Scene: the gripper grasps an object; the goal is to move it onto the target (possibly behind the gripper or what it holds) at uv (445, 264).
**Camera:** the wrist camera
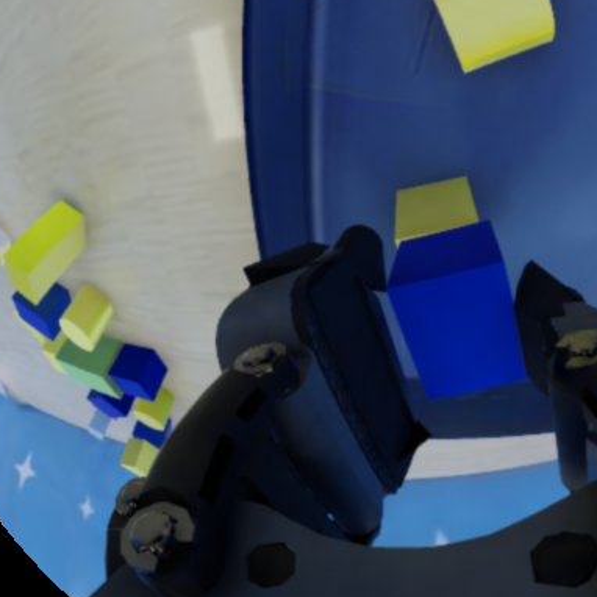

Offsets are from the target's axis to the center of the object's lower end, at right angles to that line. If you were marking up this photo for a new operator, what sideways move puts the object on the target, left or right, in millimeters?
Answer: Left, 3.4 mm
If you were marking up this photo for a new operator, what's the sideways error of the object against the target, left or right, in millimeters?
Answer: Right, 3.4 mm
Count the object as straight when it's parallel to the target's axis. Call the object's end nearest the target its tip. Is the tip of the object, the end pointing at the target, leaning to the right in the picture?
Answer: Yes
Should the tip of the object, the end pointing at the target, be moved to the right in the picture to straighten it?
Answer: No
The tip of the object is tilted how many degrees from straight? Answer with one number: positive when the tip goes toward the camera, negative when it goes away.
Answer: -16°
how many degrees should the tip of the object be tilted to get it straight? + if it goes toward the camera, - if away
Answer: +16°
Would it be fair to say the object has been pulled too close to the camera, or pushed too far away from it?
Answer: pulled
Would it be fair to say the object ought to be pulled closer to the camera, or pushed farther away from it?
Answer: pushed
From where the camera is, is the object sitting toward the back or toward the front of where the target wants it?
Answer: front
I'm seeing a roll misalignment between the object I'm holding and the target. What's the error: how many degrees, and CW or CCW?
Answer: 2° CCW
